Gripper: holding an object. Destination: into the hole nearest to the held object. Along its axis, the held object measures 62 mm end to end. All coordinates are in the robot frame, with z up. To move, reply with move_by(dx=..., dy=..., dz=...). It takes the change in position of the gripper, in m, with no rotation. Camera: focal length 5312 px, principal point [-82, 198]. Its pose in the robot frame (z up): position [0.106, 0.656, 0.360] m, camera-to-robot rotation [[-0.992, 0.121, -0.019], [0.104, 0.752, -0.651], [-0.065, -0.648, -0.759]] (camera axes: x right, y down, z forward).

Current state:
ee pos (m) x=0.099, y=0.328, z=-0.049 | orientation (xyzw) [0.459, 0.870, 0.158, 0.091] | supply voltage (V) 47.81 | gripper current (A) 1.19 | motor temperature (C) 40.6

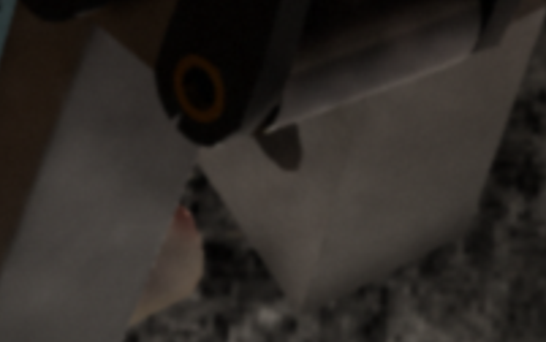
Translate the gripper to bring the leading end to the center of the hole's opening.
move_by(dx=-0.012, dy=-0.014, dz=0.001)

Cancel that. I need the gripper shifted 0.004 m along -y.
move_by(dx=0.000, dy=-0.004, dz=0.000)

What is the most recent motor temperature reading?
40.6 C
